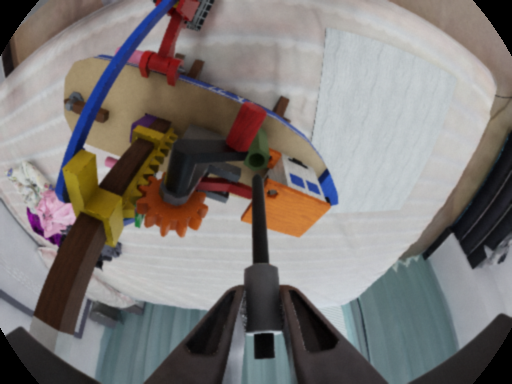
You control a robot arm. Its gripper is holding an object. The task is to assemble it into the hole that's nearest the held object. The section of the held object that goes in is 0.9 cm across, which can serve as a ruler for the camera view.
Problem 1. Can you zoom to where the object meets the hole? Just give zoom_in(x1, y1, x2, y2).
zoom_in(200, 130, 300, 230)
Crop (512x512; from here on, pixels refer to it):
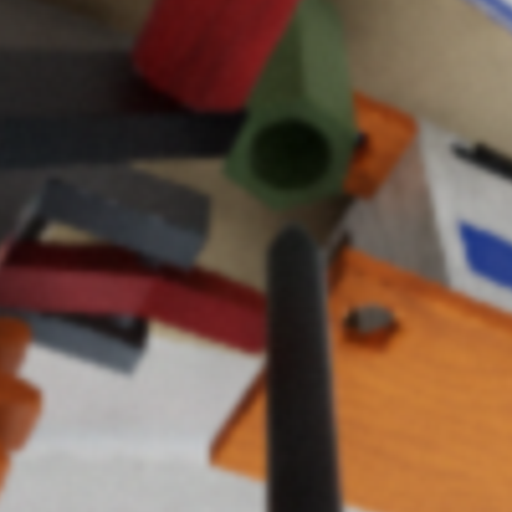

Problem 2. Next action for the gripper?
Shift the object 0.46 cm toward the camera. Then guide it straight in.
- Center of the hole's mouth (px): (289, 155)
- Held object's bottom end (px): (292, 231)
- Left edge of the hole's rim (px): (246, 157)
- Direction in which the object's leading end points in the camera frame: [-0.02, -0.67, 0.74]
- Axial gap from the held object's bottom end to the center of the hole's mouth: 1.42 cm
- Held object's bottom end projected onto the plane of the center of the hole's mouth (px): (290, 179)
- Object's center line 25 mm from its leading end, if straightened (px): (297, 342)
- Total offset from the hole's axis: 0.46 cm
